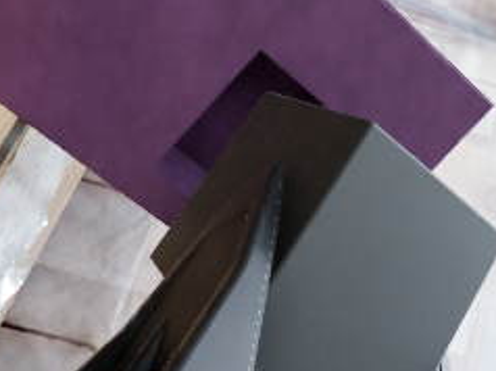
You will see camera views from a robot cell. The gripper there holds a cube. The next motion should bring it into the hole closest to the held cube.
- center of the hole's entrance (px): [267, 160]
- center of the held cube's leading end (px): [279, 216]
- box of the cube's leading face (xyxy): [147, 89, 384, 334]
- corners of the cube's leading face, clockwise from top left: [265, 89], [384, 183], [292, 334], [147, 256]
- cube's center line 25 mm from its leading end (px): [322, 246]
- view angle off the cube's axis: 32 degrees
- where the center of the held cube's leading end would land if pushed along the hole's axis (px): [276, 172]
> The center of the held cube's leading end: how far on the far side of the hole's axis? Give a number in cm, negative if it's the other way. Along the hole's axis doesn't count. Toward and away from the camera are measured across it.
0.46
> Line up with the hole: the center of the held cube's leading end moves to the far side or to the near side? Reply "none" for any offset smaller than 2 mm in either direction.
near side
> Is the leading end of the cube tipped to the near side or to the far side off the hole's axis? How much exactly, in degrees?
5 degrees to the far side
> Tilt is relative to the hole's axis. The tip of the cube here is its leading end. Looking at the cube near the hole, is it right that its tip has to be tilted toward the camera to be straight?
Yes
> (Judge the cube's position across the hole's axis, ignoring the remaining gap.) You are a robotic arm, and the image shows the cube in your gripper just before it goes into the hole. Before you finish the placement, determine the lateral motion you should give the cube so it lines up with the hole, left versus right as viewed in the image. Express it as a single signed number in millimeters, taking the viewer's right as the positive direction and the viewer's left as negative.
-2.8 mm
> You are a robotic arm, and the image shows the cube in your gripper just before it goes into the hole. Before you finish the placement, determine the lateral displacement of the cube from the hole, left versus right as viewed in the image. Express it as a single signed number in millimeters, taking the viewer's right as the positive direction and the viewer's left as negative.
+2.8 mm
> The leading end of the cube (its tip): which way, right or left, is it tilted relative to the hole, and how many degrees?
Left, 24°
